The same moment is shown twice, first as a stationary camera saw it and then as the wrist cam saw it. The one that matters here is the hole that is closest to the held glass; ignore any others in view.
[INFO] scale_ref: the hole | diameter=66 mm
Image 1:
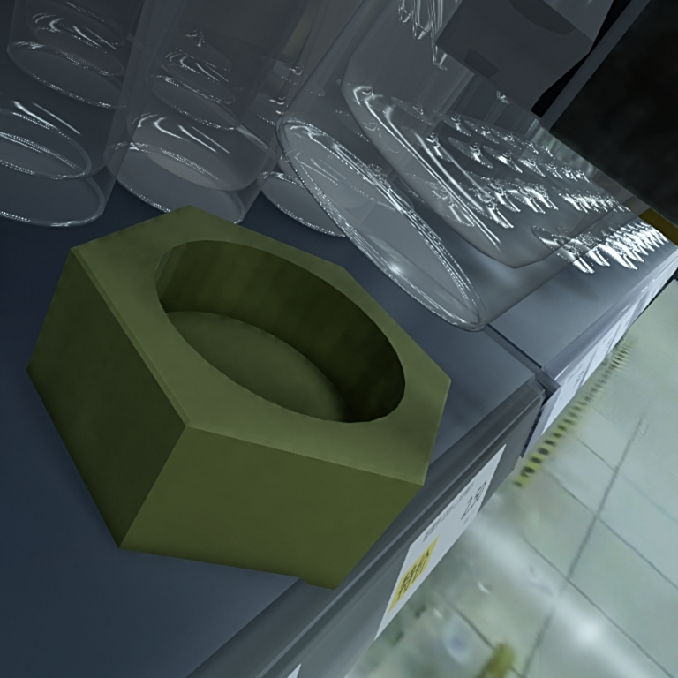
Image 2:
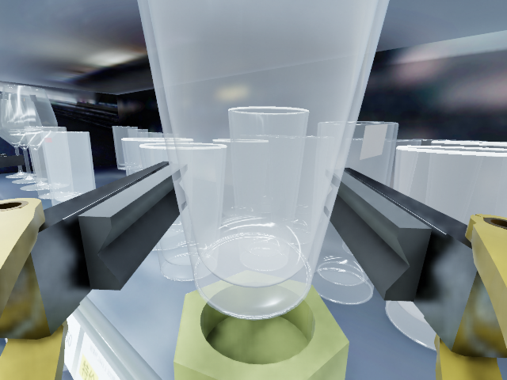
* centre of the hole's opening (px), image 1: (288,321)
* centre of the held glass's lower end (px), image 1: (380,227)
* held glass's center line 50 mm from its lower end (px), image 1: (567,41)
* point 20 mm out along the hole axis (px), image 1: (328,255)
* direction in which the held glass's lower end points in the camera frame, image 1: [-0.68, 0.64, 0.36]
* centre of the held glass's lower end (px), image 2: (252,269)
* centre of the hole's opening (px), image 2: (257,314)
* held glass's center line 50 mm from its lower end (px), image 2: (255,186)
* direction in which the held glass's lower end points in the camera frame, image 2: [-0.03, 0.89, 0.45]
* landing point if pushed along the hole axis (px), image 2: (251,321)
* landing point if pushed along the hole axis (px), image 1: (310,338)

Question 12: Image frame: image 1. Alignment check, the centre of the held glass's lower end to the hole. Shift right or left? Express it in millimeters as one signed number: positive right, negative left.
-6.7

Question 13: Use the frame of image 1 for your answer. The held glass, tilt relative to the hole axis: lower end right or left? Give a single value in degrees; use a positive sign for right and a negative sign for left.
-13

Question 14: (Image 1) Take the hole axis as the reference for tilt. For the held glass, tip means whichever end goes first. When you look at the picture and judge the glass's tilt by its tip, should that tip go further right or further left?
The tip should go further right.

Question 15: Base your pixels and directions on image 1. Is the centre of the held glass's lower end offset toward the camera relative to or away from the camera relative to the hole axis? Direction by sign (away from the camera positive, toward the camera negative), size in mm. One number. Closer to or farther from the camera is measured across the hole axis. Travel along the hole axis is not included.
-1.6

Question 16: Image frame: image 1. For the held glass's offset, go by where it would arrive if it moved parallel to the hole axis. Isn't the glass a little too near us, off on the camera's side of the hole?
Yes

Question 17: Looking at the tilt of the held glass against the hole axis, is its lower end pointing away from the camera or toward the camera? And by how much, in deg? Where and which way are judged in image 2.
away, 14 degrees

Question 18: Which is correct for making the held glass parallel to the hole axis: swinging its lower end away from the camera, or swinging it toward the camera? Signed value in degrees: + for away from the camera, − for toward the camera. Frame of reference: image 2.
-14

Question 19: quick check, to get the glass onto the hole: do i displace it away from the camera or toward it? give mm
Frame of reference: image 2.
away from the camera, 6.1 mm
